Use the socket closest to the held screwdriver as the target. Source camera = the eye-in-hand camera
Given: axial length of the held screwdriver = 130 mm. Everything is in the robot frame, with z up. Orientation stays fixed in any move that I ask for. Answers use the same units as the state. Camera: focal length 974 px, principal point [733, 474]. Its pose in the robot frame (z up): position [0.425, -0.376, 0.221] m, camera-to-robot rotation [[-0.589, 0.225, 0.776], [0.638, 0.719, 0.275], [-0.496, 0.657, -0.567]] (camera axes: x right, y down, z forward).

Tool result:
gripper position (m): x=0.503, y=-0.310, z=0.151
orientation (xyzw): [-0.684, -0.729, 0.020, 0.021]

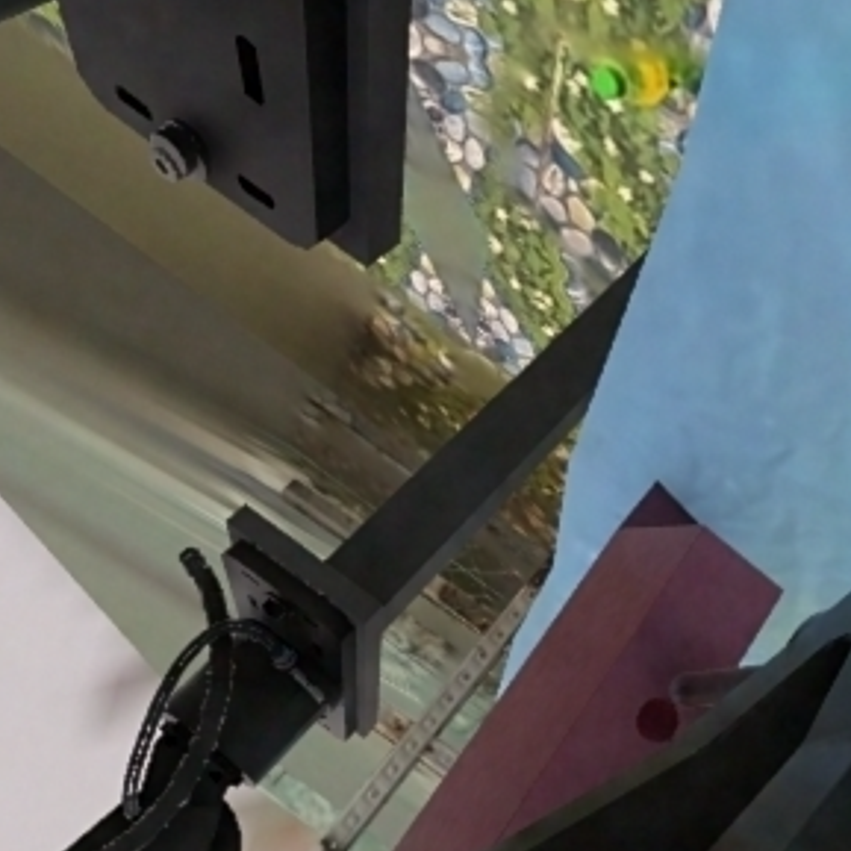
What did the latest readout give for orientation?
[-0.684, -0.729, 0.020, 0.021]
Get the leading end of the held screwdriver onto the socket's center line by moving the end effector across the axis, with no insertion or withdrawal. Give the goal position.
x=0.505, y=-0.309, z=0.158
